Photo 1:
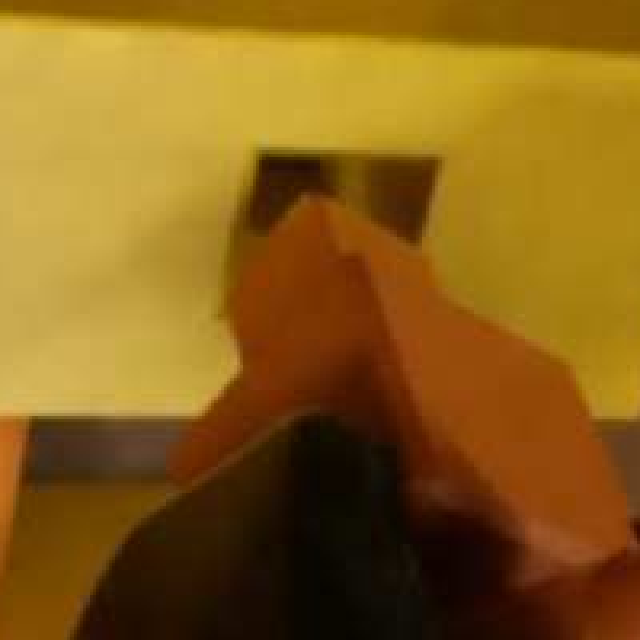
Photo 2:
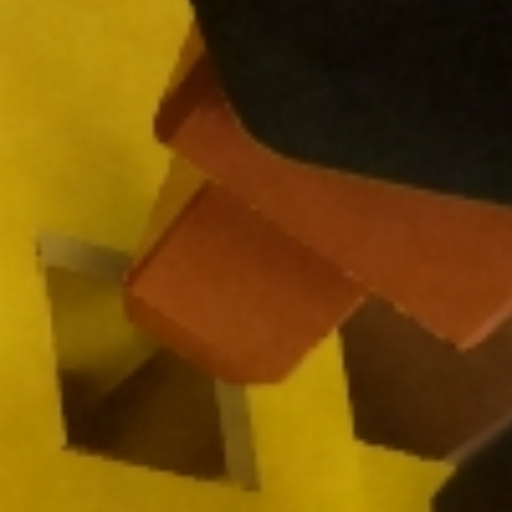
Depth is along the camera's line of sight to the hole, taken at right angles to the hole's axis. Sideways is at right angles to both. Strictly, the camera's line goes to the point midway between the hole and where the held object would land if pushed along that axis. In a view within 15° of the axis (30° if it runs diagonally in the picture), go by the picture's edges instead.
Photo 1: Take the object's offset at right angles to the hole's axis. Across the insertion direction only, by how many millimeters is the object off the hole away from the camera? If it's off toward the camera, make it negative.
-1.6 mm

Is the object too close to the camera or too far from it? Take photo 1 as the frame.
Too close

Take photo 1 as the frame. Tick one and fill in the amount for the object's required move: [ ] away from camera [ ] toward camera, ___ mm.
Away from camera, 1.6 mm

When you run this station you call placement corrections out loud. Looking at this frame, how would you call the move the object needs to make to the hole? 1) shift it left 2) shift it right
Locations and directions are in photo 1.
2

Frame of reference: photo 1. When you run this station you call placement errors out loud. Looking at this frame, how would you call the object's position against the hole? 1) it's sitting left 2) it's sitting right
1

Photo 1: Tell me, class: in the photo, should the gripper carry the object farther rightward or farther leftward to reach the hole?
It should carry it farther rightward.

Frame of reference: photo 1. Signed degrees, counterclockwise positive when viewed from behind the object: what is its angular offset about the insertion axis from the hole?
-26

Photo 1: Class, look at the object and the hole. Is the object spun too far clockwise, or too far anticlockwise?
clockwise

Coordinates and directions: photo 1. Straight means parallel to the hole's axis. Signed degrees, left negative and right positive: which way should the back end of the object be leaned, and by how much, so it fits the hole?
+5°

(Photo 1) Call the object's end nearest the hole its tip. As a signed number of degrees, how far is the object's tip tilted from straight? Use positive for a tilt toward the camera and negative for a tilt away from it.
+3°
